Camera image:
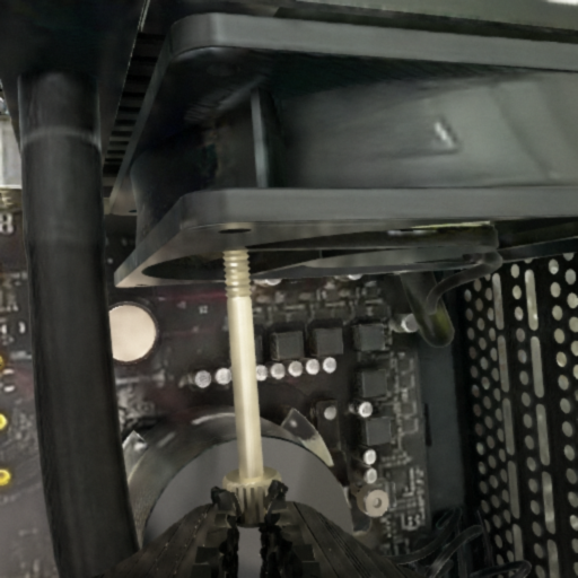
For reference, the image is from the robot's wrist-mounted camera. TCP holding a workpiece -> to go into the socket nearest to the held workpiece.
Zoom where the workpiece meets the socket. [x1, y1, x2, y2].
[90, 170, 390, 470]
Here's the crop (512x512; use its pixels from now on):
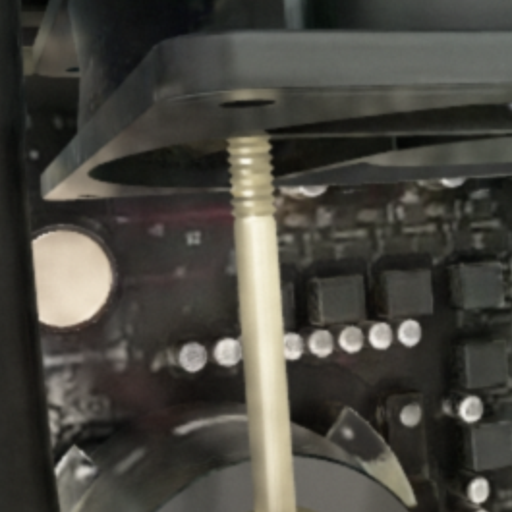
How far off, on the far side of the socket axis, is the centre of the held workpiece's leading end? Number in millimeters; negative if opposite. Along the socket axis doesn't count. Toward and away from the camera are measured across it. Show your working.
Leading end at (248, 131), socket at (246, 103)
Gap along the axis ≈ 1.9 mm
Pushed straight in, it lands at (246, 105)
Its miss has a component of 2.7 px farther from the camera
Scale that way ≈ 1.54 px/mm
Offset = 2.7 / 1.54 = 1.8 mm
Final answer: 1.8
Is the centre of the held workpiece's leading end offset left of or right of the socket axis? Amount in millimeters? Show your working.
Leading end at (248, 131), socket at (246, 103)
Gap along the axis ≈ 1.9 mm
Pushed straight in, it lands at (246, 105)
Its miss has a component of 0.7 px left
Scale that way ≈ 13.31 px/mm
Offset = 0.7 / 13.31 = 0.1 mm
Final answer: 0.1 mm left
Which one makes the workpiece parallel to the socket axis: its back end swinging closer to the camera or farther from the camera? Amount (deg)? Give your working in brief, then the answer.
If it were straight, the workpiece would be seen about 85° from end-on
It's seen about 88° from end-on
Its back end leans 88 - 85 = 3° farther from the camera, so its leading end points closer to the camera
Final answer: 3° closer
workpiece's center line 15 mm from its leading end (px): (262, 326)
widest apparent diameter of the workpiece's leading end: 45 px
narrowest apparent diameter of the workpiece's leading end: 2 px
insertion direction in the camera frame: [-0.08, -1.00, 0.02]
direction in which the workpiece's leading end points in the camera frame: [-0.07, -1.00, -0.04]
